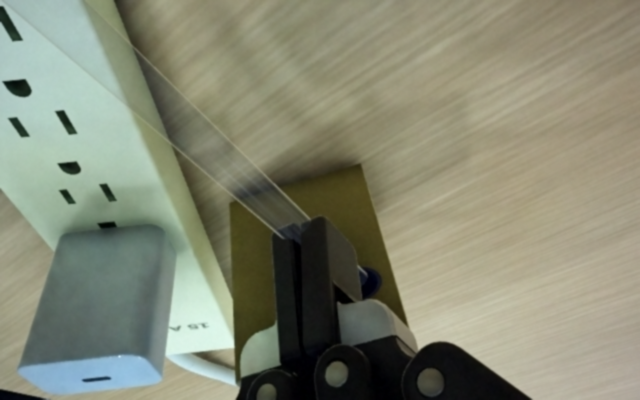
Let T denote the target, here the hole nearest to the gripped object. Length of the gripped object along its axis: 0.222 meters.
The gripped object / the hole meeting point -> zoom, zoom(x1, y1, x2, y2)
zoom(300, 230, 400, 330)
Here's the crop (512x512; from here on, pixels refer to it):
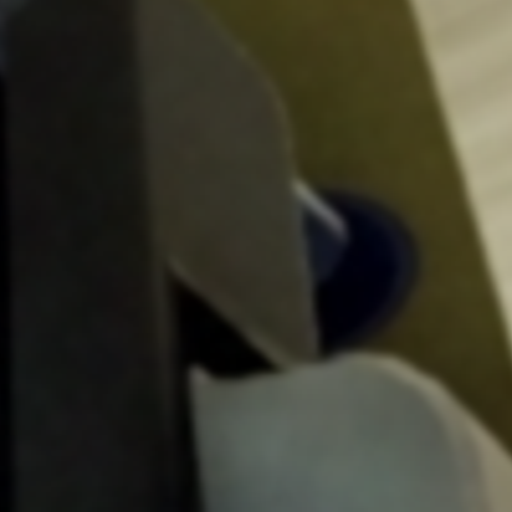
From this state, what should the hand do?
Swing the gripped object's tail end 13.6° to the right, pivoting on its leading end. Then push it straight in.
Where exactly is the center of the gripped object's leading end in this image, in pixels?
(275, 260)
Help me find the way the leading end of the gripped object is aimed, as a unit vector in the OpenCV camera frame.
[0.48, 0.51, 0.72]
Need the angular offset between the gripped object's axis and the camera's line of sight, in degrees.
34.7°
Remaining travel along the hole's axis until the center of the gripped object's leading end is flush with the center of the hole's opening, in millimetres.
2 mm
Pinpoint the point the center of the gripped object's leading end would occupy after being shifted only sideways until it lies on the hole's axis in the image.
(278, 258)
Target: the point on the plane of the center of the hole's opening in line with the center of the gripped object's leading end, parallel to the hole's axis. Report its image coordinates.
(284, 279)
